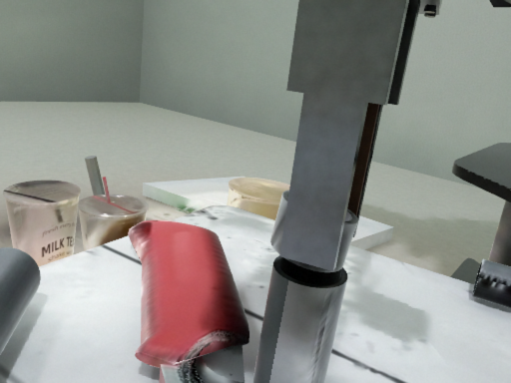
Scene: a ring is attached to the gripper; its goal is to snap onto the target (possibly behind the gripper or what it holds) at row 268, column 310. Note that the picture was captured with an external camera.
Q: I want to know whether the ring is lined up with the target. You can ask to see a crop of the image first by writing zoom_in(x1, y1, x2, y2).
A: zoom_in(240, 210, 390, 360)
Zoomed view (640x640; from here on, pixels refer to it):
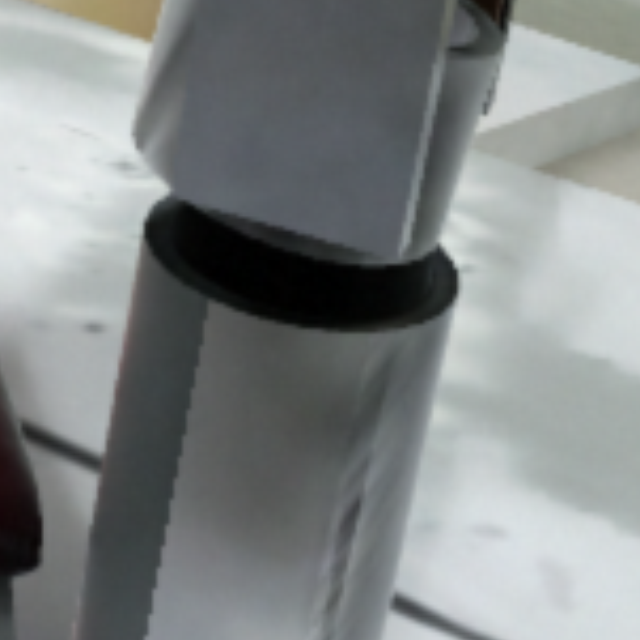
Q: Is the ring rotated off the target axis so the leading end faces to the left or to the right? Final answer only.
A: left
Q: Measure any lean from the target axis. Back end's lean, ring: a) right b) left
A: a
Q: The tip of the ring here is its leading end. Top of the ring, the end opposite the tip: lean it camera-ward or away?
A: Camera-ward
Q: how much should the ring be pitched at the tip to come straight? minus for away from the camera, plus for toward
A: -1.7°
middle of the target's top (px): (299, 247)
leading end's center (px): (287, 184)
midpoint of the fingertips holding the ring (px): (350, 132)
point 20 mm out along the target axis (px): (340, 6)
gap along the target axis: 5 mm
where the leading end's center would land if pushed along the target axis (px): (278, 238)
